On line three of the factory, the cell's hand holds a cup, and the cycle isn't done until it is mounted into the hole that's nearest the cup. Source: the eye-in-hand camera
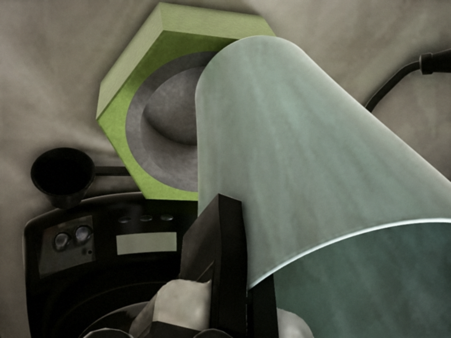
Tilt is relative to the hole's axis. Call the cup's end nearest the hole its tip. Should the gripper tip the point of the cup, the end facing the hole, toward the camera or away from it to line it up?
Away from it
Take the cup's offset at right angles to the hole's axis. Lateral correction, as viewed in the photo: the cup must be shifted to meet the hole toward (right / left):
Left
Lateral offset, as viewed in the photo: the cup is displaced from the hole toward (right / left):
Right
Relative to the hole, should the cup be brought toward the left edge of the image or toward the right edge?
It should be brought toward the left edge.
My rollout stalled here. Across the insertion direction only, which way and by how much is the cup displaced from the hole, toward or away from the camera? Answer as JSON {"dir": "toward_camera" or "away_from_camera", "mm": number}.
{"dir": "toward_camera", "mm": 15.2}
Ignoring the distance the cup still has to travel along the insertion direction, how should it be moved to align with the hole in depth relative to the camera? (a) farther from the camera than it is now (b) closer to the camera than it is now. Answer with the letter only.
a
